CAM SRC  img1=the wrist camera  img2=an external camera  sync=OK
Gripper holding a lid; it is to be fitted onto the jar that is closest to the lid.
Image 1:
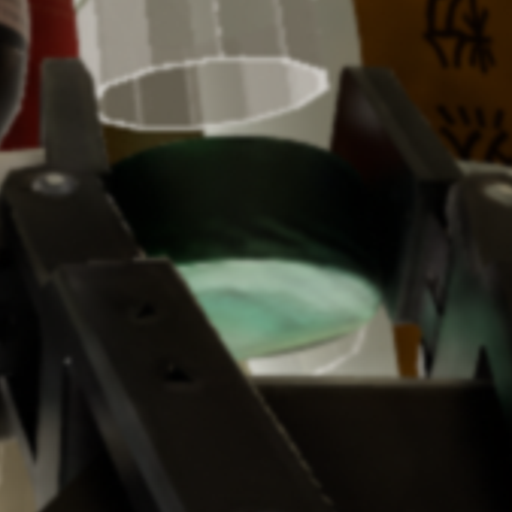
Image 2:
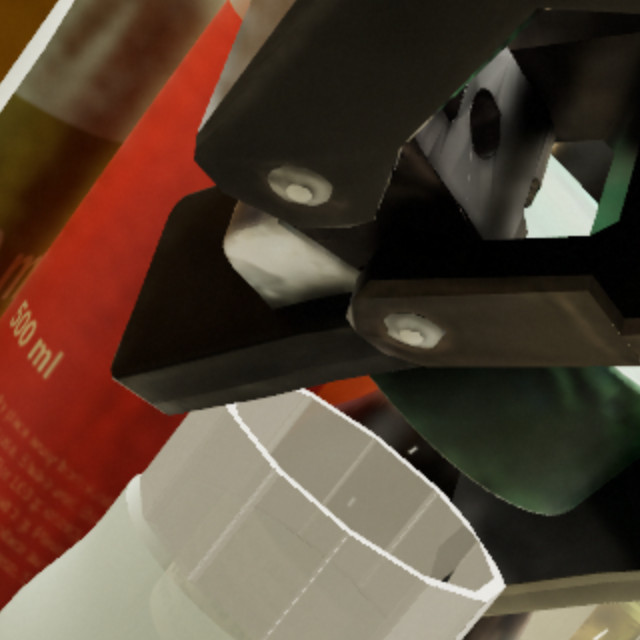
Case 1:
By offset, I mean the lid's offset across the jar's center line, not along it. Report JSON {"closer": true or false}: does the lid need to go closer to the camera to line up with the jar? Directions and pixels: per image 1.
{"closer": true}
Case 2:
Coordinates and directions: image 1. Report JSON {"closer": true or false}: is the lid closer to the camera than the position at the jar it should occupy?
{"closer": false}
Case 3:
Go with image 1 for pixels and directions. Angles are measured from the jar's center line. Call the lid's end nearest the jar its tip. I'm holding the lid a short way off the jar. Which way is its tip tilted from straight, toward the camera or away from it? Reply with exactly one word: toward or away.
away
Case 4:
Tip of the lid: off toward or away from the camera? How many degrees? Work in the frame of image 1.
Away, 14.2°
